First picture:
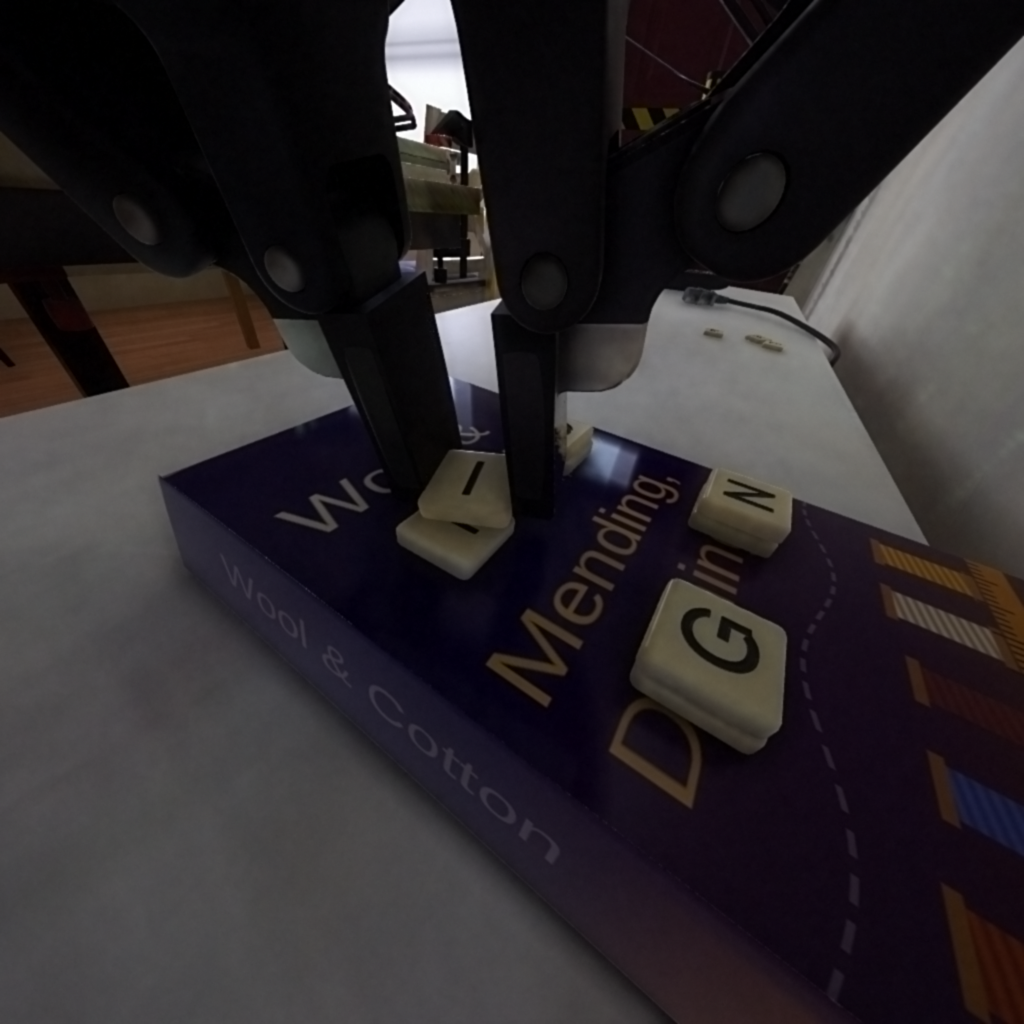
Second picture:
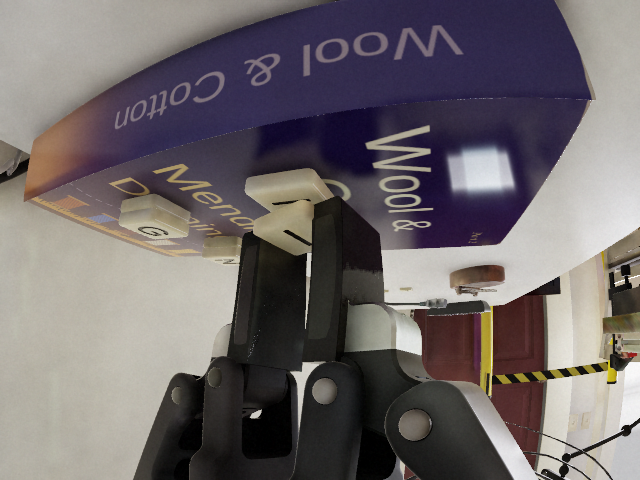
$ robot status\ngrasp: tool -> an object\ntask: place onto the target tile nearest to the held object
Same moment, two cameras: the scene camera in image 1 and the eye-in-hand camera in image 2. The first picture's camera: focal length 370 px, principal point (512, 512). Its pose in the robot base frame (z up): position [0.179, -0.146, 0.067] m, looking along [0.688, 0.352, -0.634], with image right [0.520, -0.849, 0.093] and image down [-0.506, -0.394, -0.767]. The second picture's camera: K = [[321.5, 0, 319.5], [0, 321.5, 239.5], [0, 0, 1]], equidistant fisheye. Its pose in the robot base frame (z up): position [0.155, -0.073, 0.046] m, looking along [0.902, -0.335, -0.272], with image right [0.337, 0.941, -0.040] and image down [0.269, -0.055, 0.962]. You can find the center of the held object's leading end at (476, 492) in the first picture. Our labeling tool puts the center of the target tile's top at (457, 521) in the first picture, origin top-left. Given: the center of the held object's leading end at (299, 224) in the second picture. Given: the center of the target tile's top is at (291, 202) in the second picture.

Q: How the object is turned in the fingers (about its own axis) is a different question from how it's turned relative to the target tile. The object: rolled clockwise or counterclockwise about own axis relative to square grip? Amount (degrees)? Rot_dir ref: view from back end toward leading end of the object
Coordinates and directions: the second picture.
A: counterclockwise, 1 deg

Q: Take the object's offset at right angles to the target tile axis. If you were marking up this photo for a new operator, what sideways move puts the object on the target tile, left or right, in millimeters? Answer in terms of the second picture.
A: Left, 3 mm

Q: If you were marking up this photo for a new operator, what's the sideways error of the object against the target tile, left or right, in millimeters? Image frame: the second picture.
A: Right, 3 mm

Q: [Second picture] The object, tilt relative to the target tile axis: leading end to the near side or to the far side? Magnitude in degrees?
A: far side, 11 deg

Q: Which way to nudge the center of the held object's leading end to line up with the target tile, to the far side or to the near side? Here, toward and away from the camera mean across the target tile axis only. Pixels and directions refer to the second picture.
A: near side

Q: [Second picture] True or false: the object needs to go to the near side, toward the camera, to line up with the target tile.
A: True

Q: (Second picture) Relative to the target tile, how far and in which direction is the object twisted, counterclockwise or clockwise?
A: It's twisted 18° counterclockwise.

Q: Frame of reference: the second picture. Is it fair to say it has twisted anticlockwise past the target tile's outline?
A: Yes
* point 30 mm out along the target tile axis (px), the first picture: (457, 384)
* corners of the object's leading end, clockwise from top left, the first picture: (450, 461), (527, 469), (507, 530), (418, 517)
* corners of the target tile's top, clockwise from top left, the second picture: (241, 192), (311, 182), (336, 211), (275, 217)
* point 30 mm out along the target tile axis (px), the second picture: (283, 316)
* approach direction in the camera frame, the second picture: [0.04, -0.96, 0.27]
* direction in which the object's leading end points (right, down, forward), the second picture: [0.02, -0.89, 0.45]
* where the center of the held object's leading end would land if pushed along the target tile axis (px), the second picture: (300, 211)
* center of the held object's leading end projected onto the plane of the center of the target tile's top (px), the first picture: (475, 506)

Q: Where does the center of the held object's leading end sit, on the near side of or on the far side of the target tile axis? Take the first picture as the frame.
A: far side

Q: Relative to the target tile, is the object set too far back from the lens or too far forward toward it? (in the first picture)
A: Too far back from the lens, 5 mm.
